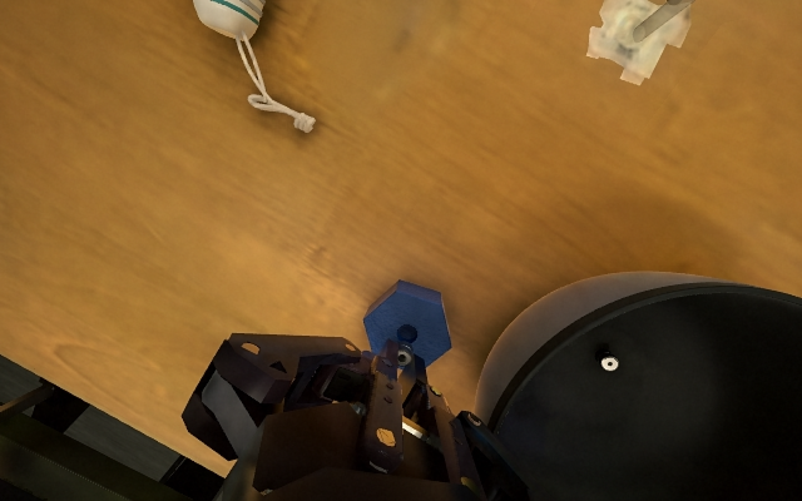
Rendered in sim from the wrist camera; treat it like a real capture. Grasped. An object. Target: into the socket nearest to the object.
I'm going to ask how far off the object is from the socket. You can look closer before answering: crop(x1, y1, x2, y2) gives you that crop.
crop(320, 300, 450, 430)
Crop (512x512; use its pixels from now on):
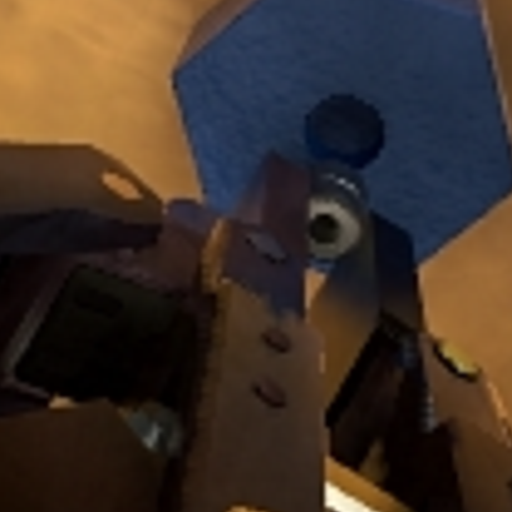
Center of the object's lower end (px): (331, 192)
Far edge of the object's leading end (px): (326, 225)
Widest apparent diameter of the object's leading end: 74 px
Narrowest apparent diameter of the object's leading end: 66 px
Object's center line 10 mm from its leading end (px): (324, 229)
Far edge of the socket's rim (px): (338, 170)
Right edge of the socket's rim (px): (385, 140)
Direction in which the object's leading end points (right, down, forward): [0.10, -0.22, 0.97]
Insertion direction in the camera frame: [0.09, -0.22, 0.97]
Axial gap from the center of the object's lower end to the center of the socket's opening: 12.5 mm
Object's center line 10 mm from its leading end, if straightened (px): (325, 229)
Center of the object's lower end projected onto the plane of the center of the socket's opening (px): (337, 151)
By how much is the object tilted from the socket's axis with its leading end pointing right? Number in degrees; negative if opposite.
1
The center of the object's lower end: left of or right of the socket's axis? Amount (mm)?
0.6 mm left
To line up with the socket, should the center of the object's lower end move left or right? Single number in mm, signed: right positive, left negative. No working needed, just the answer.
0.6
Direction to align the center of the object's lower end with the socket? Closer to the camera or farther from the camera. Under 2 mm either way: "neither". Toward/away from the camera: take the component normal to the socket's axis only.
Closer
